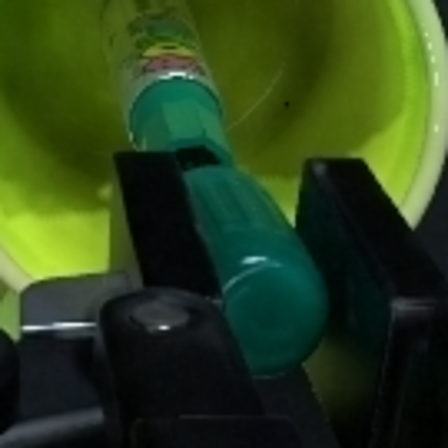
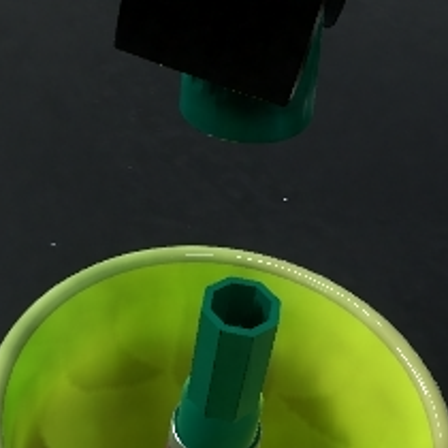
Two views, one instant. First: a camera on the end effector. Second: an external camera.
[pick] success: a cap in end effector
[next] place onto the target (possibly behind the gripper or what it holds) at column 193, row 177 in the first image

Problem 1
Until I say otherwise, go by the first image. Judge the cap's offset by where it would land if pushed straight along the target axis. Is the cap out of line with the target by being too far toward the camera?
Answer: Yes
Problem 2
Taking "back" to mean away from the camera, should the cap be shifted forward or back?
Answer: back
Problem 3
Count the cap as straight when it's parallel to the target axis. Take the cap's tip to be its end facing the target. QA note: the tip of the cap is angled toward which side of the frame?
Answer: Left
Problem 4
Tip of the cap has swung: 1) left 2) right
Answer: 1
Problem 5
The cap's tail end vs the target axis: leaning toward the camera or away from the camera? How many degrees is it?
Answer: 3.3° toward
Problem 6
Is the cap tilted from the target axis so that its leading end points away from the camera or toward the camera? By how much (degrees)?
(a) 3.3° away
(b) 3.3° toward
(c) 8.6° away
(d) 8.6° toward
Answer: a
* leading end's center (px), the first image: (210,233)
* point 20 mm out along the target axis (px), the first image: (207,221)
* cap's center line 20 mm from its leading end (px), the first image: (239,282)
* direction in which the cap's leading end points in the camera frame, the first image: [-0.03, -0.22, 0.97]
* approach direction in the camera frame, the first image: [0.02, -0.30, 0.95]
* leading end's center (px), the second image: (246,109)
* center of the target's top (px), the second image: (241,305)
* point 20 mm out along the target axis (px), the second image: (261,208)
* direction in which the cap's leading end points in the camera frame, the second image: [-0.03, 0.78, 0.62]
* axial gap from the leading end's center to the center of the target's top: 37 mm
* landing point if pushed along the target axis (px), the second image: (212,304)
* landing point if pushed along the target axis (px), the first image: (184,149)
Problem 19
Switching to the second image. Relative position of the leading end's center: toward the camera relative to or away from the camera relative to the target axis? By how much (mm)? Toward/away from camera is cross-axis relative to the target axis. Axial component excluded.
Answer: 1 mm toward
